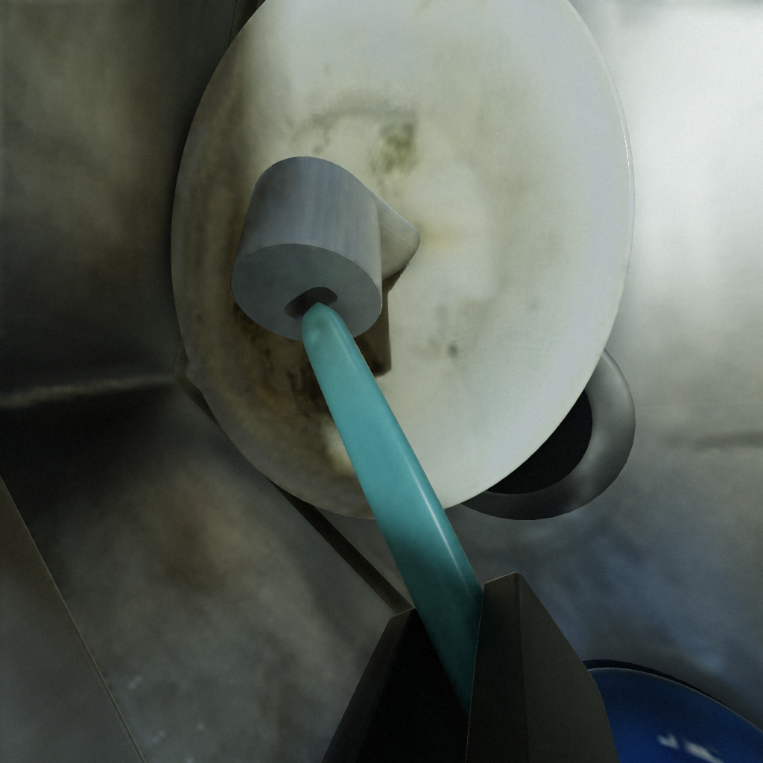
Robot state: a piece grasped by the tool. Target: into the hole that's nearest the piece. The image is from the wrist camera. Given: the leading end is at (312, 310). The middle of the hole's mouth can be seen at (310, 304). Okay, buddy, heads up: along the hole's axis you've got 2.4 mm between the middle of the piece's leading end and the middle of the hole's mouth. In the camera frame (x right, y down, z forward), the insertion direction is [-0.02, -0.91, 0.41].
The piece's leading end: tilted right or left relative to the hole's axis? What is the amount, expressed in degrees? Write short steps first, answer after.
Leading end at (312, 310)
50 mm back along its center line: (380, 455)
If it were straight, that would be at (295, 477)
The difference has a component of 79.7 px right
At about 4.14 px/mm, that's 79.7 / 4.14 = 19.3 mm
Its back end leans asin(19.3 / 50) = 23° that way, so its leading end points left
So: left, 23°

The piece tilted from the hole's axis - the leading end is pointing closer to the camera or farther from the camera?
farther

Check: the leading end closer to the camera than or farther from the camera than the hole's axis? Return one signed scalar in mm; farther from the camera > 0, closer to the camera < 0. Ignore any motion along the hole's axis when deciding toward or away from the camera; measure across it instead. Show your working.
Leading end at (312, 310), hole at (310, 304)
Gap along the axis ≈ 2.4 mm
Pushed straight in, it lands at (312, 304)
Its miss has a component of 1.0 px closer to the camera
Scale that way ≈ 2.03 px/mm
Offset = 1.0 / 2.03 = 0.5 mm
So: -0.5

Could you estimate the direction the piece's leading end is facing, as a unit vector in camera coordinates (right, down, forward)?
[-0.43, -0.81, 0.40]
